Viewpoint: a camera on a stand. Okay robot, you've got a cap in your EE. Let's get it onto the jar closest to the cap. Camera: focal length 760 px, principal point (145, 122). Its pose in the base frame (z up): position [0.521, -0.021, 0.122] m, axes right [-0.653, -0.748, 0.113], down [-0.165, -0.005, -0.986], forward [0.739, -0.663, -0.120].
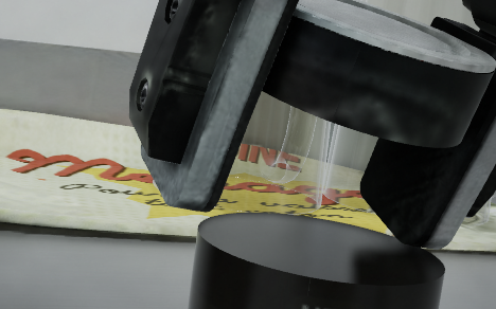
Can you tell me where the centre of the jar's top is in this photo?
(317, 243)
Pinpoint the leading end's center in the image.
(338, 91)
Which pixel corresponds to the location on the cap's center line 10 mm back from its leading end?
(361, 33)
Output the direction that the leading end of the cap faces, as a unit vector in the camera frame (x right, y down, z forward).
[-0.28, 0.90, 0.33]
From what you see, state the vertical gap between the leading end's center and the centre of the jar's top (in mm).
25.7 mm
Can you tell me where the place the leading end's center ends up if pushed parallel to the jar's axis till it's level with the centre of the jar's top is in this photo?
(316, 243)
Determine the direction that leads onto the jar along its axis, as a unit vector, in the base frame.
[0.00, 0.00, -1.00]
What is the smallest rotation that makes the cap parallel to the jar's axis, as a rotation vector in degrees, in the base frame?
[1, 16, 0]
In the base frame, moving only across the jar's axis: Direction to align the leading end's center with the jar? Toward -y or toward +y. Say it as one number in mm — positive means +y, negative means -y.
-0.1
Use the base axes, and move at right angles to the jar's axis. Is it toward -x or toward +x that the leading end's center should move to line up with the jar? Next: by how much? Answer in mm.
-x, 0.2 mm
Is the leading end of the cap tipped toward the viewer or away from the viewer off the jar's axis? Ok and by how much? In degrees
away, 10°
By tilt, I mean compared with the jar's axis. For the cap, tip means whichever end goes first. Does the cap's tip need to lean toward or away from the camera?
It needs to lean toward the camera.
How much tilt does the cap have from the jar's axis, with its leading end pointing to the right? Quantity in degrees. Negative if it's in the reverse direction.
-13
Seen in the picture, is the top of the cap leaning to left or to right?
right
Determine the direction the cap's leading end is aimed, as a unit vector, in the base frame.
[0.28, -0.01, -0.96]
